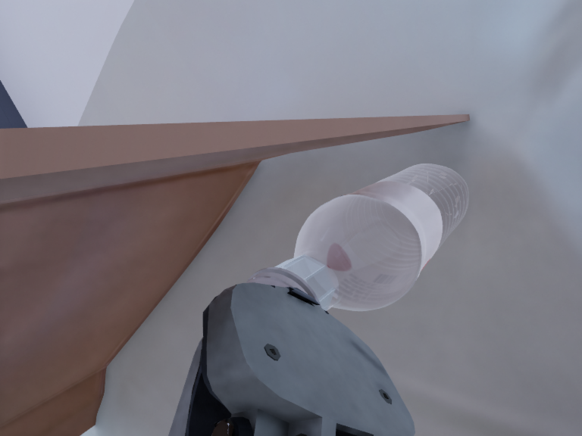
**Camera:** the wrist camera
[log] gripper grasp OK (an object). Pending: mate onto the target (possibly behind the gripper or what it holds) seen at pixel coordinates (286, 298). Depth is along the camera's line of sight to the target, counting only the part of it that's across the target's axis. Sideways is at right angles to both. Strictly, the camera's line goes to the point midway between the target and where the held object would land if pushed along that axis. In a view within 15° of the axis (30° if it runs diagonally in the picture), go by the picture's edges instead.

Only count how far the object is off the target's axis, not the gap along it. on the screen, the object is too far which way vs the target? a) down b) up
a
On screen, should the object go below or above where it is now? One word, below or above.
above
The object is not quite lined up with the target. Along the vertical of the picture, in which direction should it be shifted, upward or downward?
Upward
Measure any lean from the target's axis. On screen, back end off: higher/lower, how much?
Lower, 8°
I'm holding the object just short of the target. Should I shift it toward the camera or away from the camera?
I should shift it away from the camera.
